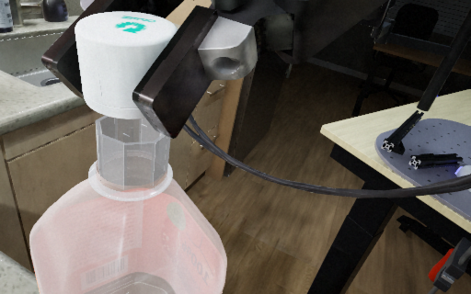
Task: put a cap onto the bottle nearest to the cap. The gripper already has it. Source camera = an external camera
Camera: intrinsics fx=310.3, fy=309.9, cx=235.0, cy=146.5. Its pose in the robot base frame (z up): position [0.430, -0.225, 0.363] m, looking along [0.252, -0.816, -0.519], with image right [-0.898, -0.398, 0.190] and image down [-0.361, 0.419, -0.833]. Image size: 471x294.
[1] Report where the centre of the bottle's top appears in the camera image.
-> x=133, y=125
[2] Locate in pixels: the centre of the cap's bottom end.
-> x=135, y=93
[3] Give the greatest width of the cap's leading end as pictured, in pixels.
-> 98
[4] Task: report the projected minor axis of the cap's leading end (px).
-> 47
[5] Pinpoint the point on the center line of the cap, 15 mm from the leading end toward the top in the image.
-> x=131, y=52
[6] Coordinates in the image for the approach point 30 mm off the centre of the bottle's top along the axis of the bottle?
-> x=135, y=44
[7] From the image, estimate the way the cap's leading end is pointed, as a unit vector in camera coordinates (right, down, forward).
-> [-0.12, 0.78, 0.62]
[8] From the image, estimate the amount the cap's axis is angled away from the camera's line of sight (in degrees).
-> 61
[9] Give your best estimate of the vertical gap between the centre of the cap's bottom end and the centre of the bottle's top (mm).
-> 13
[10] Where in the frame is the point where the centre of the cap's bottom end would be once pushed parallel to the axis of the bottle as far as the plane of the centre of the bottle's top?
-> x=134, y=125
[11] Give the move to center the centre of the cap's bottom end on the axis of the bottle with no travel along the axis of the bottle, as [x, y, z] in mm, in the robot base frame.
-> [0.2, 0.2, 0.0]
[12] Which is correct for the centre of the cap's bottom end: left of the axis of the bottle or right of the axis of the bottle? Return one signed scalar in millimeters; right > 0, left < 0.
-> 0
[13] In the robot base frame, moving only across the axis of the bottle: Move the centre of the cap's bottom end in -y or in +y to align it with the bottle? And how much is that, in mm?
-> 0 mm
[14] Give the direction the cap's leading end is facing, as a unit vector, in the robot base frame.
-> [-0.02, -0.13, -0.99]
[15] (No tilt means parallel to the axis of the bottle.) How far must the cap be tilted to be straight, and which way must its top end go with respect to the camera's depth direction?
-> 5 degrees, top end away from the camera
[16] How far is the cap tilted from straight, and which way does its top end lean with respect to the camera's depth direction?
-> 5 degrees, top end toward the camera
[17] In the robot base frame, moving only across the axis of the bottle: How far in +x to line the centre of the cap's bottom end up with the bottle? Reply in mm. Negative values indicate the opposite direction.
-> 0
